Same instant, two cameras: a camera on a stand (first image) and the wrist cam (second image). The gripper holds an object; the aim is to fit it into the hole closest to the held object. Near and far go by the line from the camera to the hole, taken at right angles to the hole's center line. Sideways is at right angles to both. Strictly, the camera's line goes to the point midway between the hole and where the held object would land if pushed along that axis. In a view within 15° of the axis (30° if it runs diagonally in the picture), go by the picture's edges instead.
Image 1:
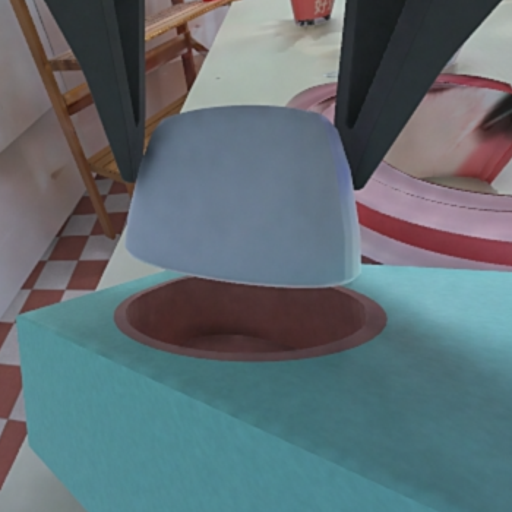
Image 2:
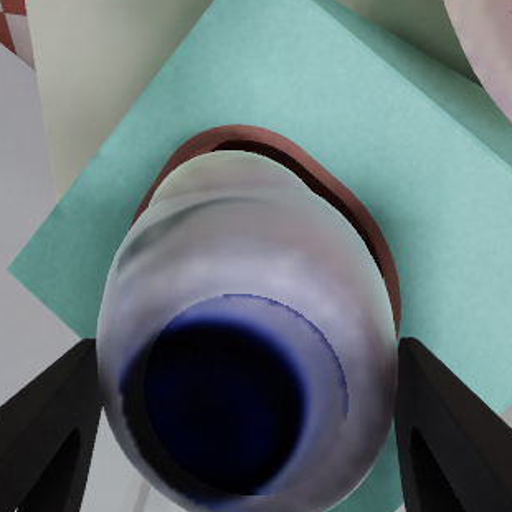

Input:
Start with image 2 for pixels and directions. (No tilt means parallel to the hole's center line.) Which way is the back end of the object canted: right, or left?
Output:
It's canted right.

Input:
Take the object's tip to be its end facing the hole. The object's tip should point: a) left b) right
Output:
b

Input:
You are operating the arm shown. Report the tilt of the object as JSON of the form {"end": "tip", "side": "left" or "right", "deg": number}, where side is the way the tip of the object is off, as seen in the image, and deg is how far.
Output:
{"end": "tip", "side": "left", "deg": 9}

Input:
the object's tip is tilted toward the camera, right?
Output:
no

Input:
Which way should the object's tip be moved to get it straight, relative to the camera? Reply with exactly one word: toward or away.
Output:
toward

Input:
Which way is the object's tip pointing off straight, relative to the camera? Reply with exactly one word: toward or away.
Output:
away
